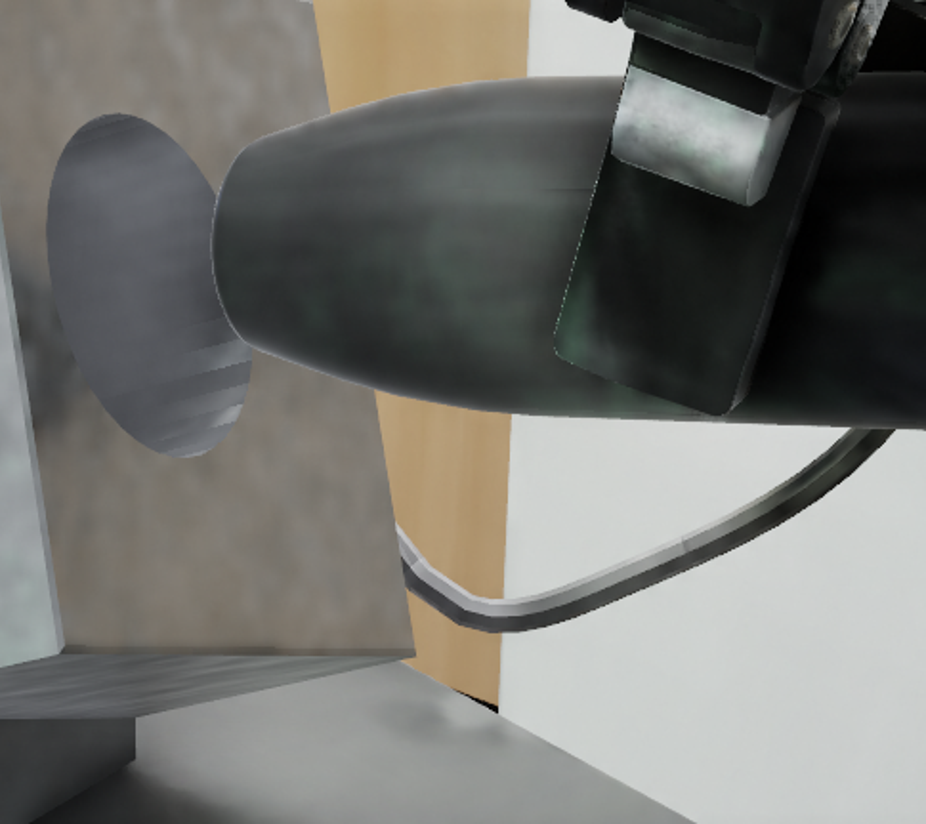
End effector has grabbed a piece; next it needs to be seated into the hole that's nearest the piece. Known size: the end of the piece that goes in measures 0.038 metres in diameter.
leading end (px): [255, 244]
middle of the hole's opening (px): [152, 284]
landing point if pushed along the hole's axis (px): [157, 271]
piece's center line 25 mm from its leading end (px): [445, 245]
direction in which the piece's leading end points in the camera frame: [-0.87, -0.02, 0.49]
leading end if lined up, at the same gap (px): [251, 257]
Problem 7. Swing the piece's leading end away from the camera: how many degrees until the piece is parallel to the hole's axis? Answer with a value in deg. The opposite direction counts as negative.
+2
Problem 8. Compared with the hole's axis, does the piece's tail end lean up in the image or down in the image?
down
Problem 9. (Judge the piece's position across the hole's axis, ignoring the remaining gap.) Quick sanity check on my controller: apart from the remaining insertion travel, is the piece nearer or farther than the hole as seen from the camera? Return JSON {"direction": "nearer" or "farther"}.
{"direction": "farther"}
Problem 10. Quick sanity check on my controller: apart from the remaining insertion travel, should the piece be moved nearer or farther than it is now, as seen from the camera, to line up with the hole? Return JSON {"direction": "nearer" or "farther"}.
{"direction": "nearer"}
